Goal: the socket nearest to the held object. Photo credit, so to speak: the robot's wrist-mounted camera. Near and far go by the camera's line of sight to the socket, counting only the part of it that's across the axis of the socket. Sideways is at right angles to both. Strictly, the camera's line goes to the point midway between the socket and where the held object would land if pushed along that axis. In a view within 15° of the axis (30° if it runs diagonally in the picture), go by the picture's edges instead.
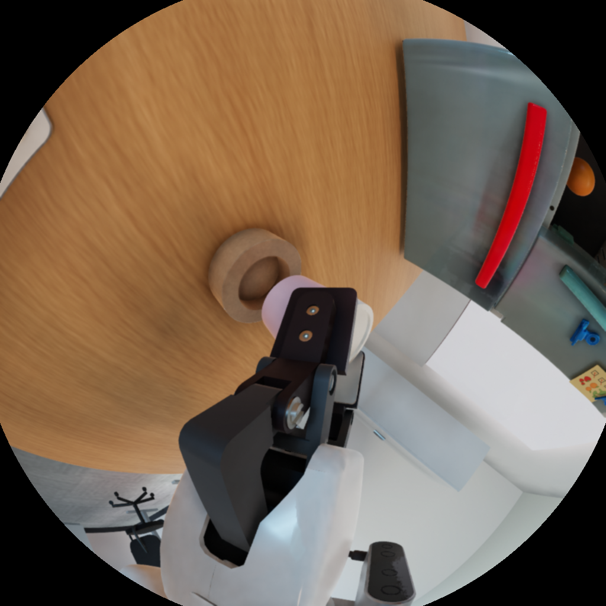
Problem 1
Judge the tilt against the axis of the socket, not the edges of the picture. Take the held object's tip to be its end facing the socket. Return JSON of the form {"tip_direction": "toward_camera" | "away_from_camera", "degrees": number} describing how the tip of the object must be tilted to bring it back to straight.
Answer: {"tip_direction": "toward_camera", "degrees": 6}

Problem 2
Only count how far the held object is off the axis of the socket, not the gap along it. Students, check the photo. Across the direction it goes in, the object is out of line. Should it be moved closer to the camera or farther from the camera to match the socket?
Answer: Farther

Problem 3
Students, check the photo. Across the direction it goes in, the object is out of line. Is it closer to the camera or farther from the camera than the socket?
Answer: Closer

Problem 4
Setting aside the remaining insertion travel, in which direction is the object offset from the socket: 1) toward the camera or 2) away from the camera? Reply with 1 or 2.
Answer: 1
